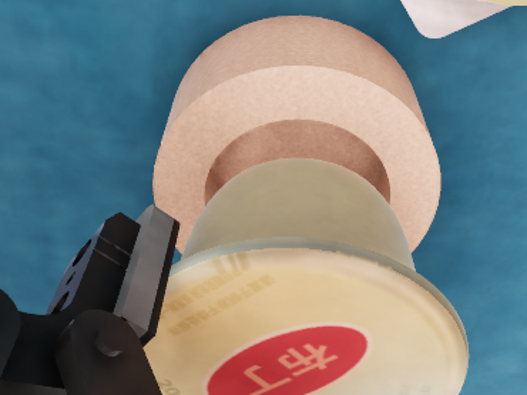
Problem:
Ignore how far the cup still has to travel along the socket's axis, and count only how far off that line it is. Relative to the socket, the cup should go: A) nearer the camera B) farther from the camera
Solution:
B

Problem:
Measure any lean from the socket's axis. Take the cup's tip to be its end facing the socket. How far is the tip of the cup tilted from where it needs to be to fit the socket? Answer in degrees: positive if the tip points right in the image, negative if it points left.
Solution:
+3°

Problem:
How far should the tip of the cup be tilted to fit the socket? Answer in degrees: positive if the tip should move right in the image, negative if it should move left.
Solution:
-3°

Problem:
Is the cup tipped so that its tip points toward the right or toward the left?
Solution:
Its tip points toward the right.
